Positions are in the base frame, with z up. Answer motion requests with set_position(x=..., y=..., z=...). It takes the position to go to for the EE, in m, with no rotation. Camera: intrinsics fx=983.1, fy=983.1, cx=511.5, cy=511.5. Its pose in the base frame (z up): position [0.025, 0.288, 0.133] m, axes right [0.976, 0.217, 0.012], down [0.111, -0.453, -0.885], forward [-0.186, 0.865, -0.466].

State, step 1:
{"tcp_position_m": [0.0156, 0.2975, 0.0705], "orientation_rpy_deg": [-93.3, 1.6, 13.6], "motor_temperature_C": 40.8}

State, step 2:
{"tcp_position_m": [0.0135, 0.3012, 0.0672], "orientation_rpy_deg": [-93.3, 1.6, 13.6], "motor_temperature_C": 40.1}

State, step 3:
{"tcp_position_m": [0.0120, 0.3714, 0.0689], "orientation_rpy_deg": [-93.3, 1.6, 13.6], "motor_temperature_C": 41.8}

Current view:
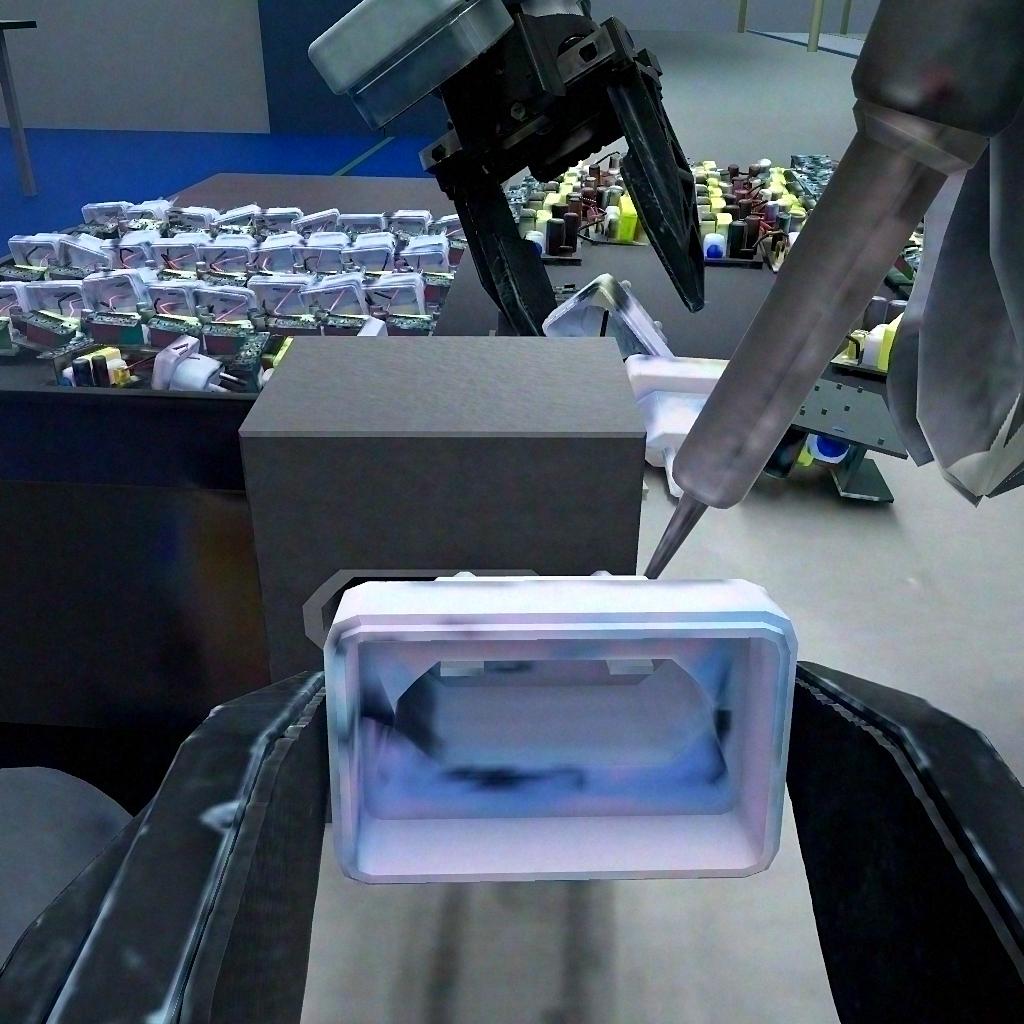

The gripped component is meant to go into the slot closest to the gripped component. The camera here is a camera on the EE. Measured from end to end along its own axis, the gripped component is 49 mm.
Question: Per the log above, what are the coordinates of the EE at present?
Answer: [0.0120, 0.3714, 0.0689]

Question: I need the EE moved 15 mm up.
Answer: set_position(x=0.0120, y=0.3714, z=0.0839)
